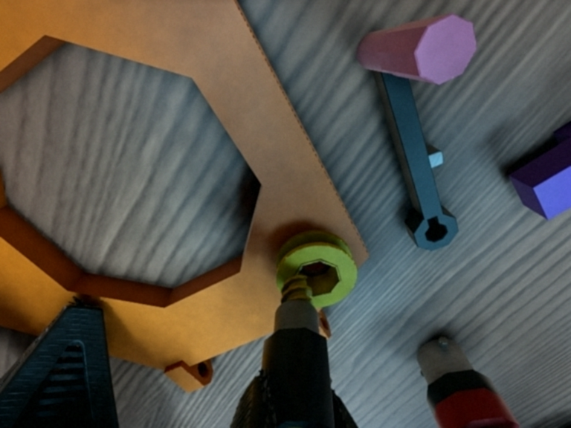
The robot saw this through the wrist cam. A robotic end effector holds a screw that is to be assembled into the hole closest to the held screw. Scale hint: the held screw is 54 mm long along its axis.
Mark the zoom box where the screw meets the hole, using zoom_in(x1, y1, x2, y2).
zoom_in(210, 250, 360, 400)
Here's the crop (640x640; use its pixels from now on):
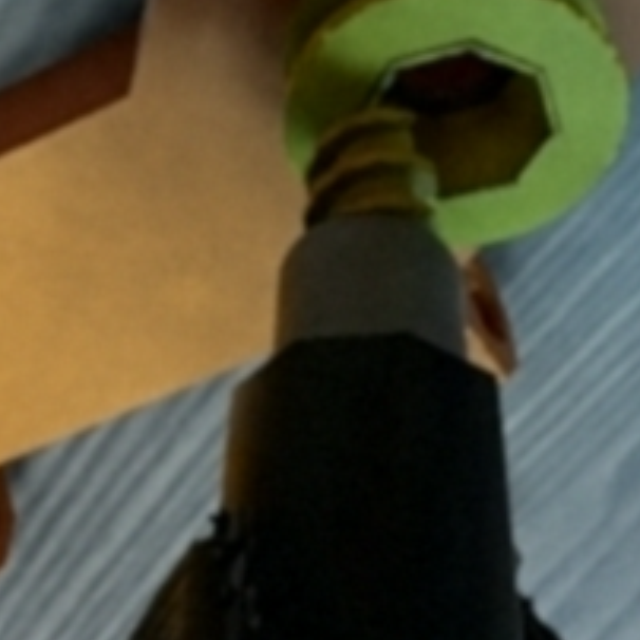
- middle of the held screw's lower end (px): [371, 141]
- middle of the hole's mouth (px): [456, 126]
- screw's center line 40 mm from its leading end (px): [369, 573]
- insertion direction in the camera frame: [-0.03, -0.48, 0.88]
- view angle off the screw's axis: 48 deg
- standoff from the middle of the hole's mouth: 2.2 mm
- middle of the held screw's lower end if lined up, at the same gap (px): [459, 142]
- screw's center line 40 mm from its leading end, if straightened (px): [405, 539]
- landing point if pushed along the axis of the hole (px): [369, 125]
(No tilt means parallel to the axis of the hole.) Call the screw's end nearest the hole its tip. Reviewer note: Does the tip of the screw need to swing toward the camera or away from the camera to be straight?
The tip needs to swing 5° away from the camera.
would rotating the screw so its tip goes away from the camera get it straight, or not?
yes
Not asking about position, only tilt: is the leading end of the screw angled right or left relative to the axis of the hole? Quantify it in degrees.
right, 4 deg
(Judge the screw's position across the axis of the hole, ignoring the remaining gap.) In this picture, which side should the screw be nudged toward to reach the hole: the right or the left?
It should be nudged toward the right.
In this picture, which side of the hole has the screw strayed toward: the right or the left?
It has strayed toward the left.
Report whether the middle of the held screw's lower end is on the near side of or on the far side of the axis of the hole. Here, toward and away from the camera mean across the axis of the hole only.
near side
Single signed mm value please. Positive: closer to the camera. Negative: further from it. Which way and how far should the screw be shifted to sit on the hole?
-1.4
